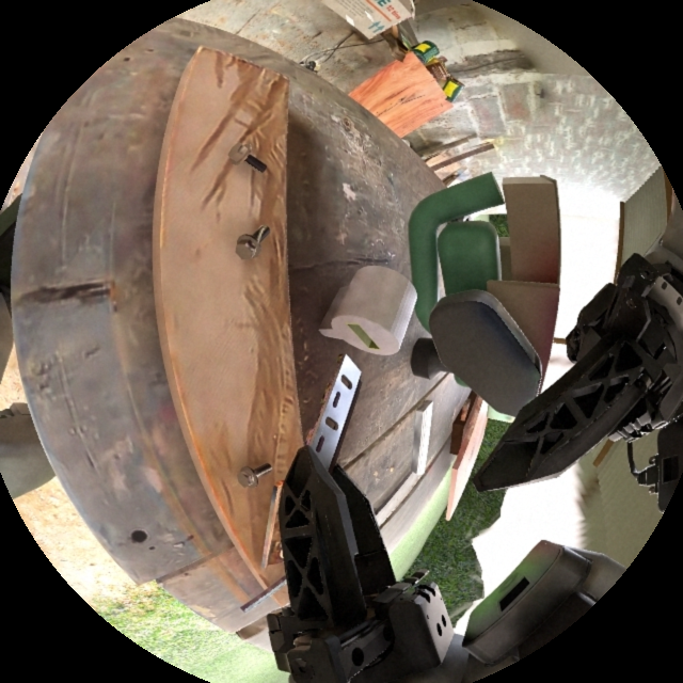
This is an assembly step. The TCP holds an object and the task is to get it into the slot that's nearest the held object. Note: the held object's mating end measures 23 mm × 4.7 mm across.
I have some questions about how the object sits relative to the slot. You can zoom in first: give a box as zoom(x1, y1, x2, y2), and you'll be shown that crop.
zoom(270, 270, 470, 470)
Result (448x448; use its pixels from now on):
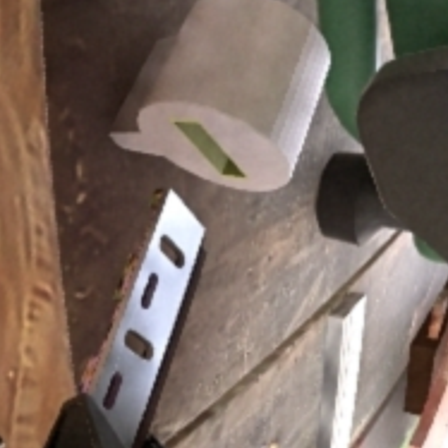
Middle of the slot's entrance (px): [211, 150]
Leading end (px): [185, 214]
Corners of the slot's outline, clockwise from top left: [173, 121], [200, 123], [246, 177], [221, 174]
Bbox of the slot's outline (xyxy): [173, 121, 246, 177]
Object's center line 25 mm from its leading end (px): [155, 299]
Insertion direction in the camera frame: [0.40, -0.85, 0.35]
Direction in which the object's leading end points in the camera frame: [0.31, -0.78, 0.54]
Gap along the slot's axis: 20 mm
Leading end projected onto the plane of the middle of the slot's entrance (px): [212, 150]
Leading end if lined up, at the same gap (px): [184, 214]
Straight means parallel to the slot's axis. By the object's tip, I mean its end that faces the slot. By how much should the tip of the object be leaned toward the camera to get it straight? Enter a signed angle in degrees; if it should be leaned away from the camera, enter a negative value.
12°
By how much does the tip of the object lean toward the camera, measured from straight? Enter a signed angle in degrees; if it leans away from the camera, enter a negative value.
-12°
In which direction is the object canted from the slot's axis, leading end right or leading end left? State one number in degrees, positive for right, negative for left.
-4
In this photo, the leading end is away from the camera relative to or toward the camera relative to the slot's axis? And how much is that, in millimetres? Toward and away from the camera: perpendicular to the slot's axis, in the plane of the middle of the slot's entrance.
0 mm
